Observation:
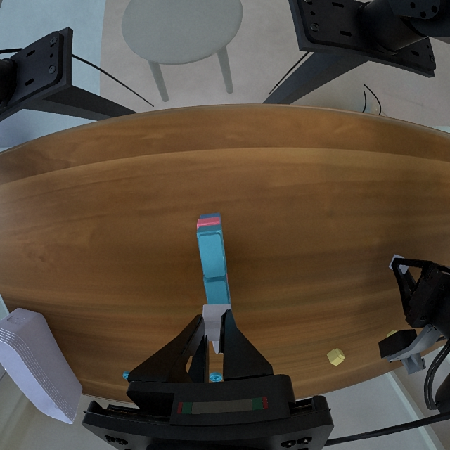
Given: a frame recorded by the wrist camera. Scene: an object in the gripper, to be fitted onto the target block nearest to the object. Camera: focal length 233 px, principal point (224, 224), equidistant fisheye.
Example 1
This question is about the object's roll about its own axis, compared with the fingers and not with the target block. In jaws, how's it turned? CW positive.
+9°
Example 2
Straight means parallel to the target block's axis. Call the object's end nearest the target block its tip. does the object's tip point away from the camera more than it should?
no
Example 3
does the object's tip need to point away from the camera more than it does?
yes
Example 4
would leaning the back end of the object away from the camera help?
no
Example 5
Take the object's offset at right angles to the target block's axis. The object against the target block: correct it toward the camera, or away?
away
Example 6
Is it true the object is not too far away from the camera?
Yes
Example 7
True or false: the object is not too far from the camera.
True
